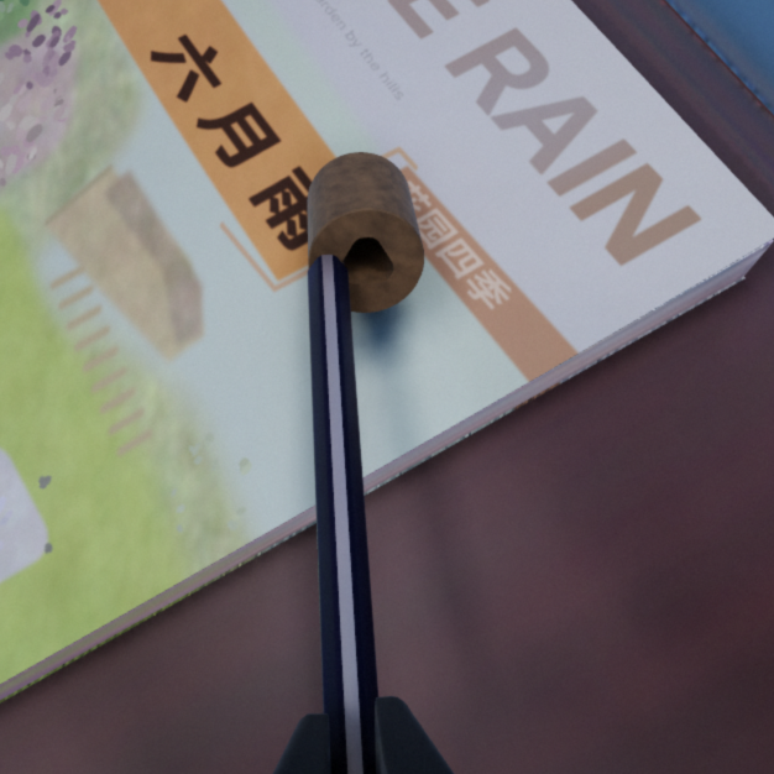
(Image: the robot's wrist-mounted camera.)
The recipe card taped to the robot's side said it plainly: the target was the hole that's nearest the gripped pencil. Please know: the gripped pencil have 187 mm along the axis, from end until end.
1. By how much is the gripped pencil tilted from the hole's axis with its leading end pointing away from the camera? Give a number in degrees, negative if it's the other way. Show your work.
If it were straight, the gripped pencil would be seen about 28° from end-on
It's seen about 47° from end-on
Its tail end leans 47 - 28 = 19° further from the camera, so its leading end points nearer to the camera
So: -19

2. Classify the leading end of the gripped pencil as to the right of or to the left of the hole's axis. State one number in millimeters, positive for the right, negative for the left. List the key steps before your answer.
Leading end at [327, 269], hole at [366, 263]
Gap along the axis ≈ 1.2 mm
Pushed straight in, it lands at [327, 266]
Its miss has a component of 39.2 px to the left
Scale that way ≈ 5.66 px/mm
Offset = 39.2 / 5.66 = 6.9 mm
So: -6.9
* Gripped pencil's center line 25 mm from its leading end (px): [333, 384]
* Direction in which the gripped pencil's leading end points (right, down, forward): [-0.04, -0.82, 0.57]
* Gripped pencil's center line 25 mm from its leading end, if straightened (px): [331, 347]
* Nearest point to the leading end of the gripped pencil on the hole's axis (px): [366, 266]
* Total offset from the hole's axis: 6.9 mm
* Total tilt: 19°
